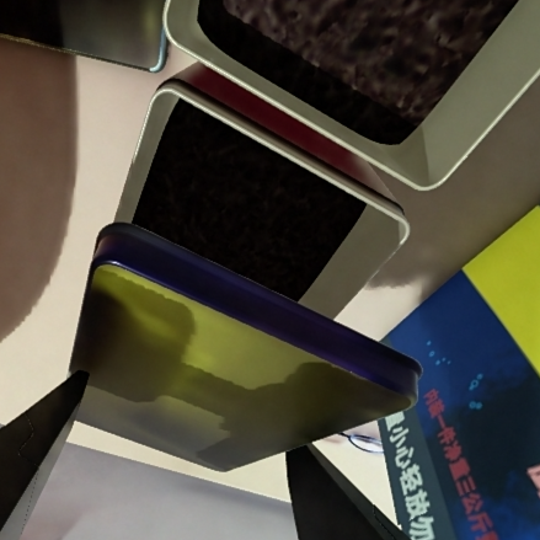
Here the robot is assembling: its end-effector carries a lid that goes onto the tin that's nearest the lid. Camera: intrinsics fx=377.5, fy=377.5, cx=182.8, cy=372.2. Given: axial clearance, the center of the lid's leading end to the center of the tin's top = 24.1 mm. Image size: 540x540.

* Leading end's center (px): (193, 385)
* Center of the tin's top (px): (206, 311)
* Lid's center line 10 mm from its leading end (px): (187, 408)
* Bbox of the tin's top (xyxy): [68, 75, 421, 432]
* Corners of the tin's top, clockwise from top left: (155, 75), (421, 226), (232, 432), (68, 365)
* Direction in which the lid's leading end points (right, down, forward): [0.24, -0.85, 0.47]
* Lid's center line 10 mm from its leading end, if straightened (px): (189, 404)
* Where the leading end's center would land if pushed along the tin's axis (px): (200, 347)
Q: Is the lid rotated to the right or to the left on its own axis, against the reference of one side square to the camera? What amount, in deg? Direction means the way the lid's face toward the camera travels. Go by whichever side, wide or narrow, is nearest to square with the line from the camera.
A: Right, 15.2°
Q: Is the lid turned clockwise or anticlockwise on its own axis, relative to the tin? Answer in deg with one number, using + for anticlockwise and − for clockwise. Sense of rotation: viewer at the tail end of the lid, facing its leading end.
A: -0.7
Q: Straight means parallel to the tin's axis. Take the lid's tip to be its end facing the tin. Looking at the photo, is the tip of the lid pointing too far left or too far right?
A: It's pointing too far right.
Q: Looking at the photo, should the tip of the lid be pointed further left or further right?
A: It should be pointed further left.
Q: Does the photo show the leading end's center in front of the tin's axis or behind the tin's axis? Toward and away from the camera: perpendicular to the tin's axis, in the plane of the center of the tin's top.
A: Behind
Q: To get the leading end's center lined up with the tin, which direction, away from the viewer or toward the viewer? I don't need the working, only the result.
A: Toward
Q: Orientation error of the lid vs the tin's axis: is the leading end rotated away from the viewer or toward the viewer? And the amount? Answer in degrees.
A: Toward, 18.2°
